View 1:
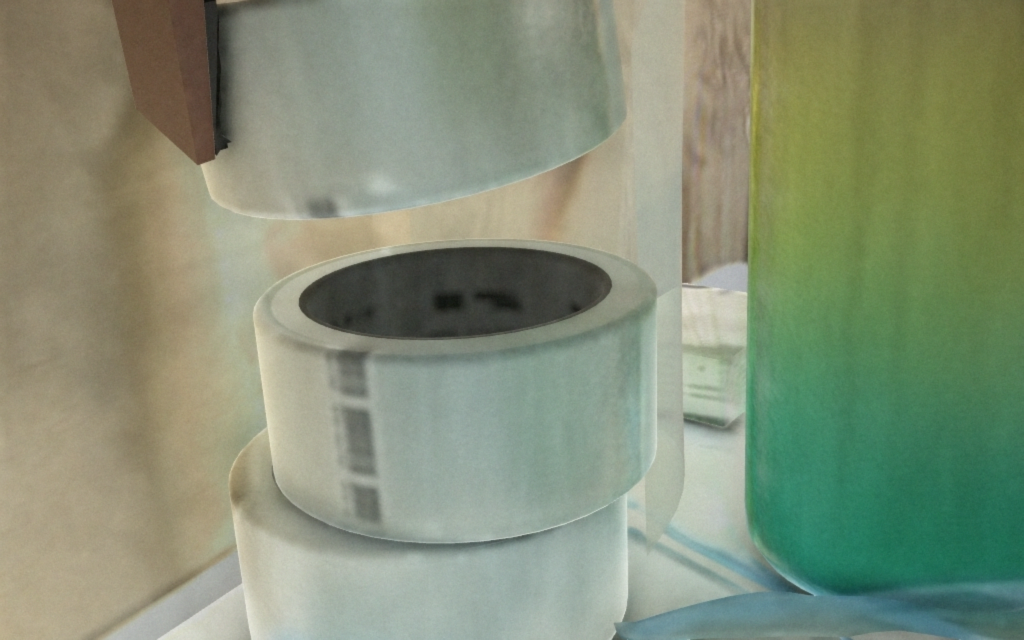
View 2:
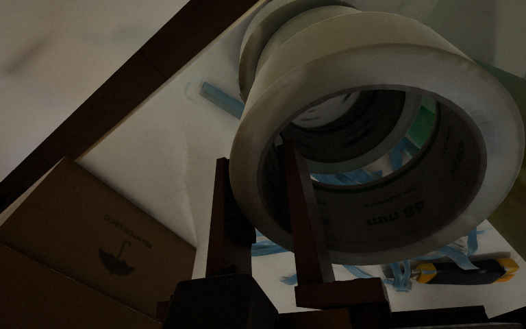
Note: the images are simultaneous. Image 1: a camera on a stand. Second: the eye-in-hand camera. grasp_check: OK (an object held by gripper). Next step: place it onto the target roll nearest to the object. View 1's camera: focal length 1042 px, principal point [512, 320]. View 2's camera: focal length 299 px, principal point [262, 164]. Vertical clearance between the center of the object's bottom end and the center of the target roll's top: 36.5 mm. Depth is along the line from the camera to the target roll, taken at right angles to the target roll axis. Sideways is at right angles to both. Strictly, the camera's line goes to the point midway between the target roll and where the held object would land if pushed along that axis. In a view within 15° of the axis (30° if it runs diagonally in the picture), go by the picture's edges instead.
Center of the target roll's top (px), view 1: [455, 286]
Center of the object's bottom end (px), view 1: [419, 146]
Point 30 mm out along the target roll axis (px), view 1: [448, 173]
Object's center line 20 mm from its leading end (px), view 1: [403, 68]
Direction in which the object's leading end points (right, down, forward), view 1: [0.17, 0.90, 0.40]
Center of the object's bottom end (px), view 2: [349, 126]
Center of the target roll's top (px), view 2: [339, 109]
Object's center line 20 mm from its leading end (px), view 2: [354, 148]
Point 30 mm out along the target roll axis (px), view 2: [352, 133]
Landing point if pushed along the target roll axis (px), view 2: [332, 98]
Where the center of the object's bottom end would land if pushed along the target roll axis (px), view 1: [429, 282]
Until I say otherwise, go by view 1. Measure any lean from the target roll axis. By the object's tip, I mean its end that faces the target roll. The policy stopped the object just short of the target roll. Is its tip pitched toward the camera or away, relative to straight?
Its tip is pitched away from the camera.
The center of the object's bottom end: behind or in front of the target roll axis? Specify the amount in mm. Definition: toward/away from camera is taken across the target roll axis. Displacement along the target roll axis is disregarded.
Behind, 6.0 mm
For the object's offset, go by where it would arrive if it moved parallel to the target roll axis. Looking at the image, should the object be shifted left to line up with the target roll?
No
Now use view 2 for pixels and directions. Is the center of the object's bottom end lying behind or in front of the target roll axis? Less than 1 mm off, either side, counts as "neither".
In front
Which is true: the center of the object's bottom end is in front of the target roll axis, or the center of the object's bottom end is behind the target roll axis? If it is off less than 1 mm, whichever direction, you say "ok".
In front
